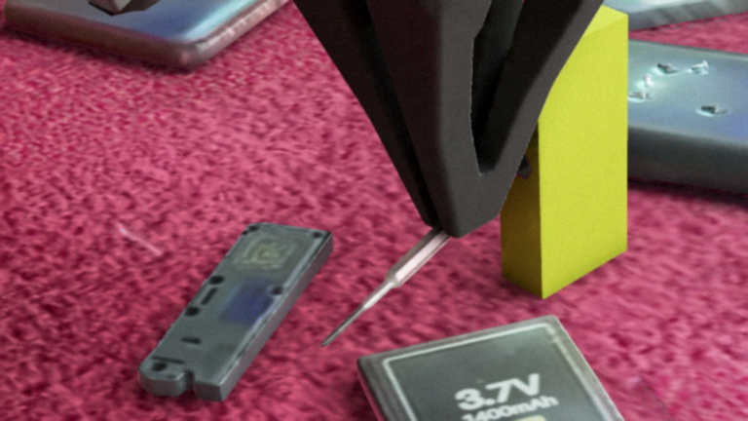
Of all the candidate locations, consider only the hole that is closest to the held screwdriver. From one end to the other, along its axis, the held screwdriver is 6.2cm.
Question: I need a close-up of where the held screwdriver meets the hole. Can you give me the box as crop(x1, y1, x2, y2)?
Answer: crop(370, 100, 540, 270)
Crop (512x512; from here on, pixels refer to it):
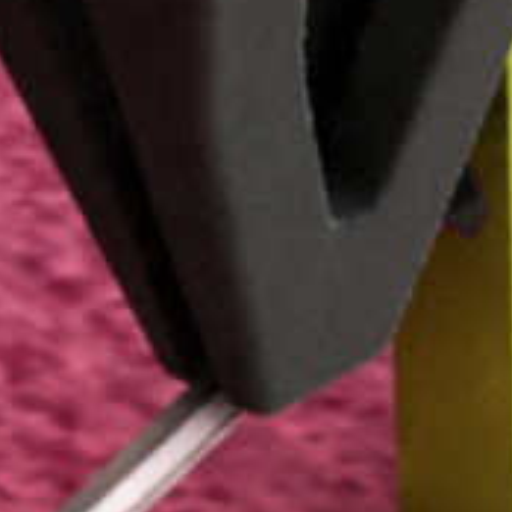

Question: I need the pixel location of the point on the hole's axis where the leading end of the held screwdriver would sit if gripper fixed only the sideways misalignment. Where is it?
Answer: (423, 212)

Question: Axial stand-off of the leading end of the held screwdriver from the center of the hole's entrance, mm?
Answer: 3.3 mm

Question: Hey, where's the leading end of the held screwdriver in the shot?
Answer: (422, 208)

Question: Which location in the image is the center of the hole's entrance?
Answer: (455, 195)

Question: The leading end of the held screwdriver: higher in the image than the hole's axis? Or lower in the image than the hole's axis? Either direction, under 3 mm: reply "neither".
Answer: neither

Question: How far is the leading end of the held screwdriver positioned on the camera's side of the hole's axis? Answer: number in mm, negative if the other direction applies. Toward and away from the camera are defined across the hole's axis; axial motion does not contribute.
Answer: +0.1

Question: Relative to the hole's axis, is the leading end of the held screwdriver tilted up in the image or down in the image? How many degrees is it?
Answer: up, 13°

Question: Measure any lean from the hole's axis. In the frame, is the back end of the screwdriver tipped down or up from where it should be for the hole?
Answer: down

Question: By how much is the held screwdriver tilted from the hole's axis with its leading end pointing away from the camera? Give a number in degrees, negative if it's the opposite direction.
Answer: -5

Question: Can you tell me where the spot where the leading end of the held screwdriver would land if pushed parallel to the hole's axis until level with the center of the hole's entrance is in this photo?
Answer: (454, 192)

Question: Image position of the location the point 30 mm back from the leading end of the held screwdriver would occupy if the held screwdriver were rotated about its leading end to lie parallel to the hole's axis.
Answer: (123, 368)
